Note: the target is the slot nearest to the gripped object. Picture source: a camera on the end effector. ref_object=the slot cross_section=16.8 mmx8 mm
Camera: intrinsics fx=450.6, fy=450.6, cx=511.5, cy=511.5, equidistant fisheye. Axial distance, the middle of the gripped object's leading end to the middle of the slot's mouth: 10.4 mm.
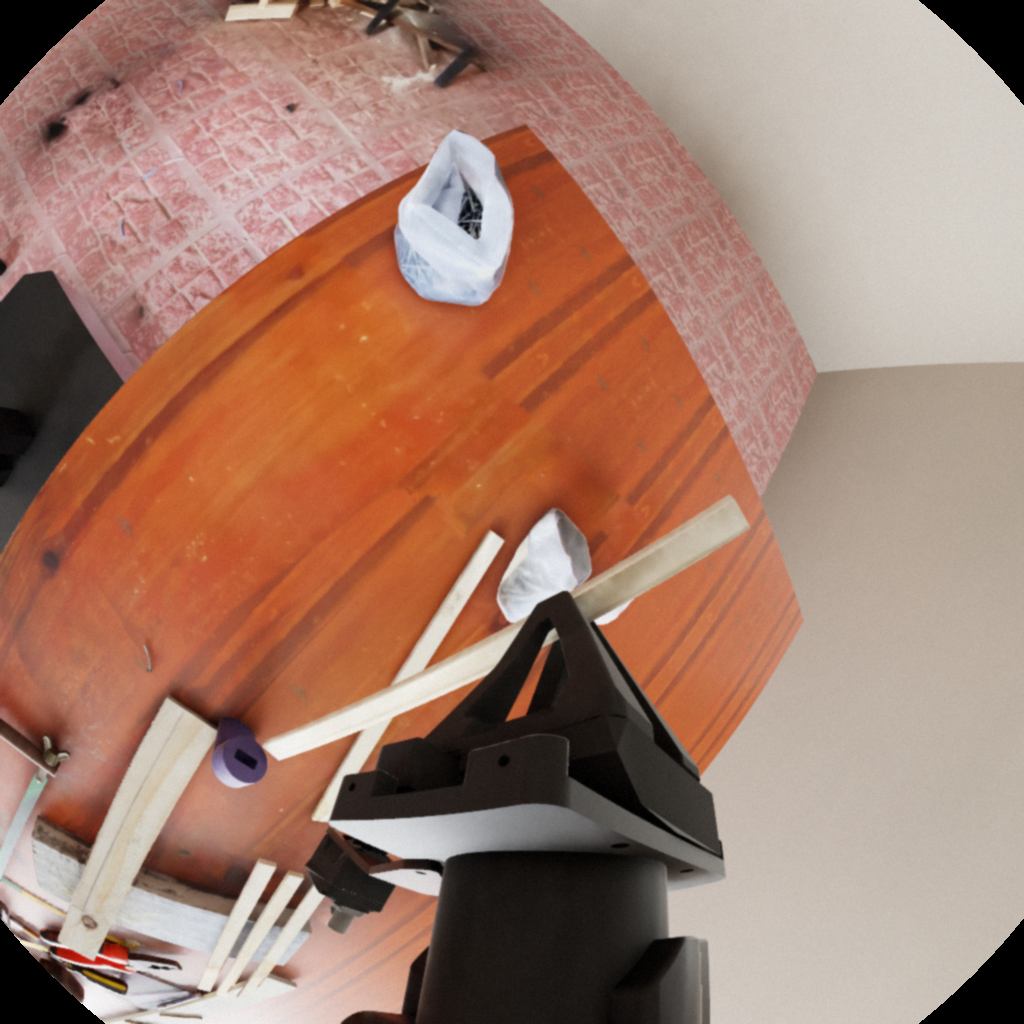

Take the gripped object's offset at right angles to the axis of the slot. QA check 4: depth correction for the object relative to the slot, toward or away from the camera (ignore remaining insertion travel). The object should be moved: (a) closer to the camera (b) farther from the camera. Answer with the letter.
a
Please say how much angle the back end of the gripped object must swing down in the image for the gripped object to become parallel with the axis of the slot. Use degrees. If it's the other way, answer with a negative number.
-1
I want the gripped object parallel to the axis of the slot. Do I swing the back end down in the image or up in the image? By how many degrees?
Up, 1°
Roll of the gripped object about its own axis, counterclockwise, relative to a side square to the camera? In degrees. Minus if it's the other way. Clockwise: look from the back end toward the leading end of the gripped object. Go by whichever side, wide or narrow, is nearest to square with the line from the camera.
30
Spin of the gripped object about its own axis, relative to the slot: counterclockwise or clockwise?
Clockwise
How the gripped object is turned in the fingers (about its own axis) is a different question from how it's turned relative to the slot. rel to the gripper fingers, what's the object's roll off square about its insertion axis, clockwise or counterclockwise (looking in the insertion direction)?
clockwise
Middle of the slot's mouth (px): (245, 759)
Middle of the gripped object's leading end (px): (272, 750)
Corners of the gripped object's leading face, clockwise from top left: (265, 739), (282, 754), (278, 761), (261, 746)
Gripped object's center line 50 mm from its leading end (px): (308, 735)
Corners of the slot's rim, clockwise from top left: (237, 748), (257, 761), (254, 770), (233, 757)
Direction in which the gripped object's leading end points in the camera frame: [-0.79, 0.52, 0.31]
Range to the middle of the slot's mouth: 33.4 cm
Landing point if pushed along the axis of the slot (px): (265, 753)
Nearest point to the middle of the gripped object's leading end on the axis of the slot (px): (251, 756)
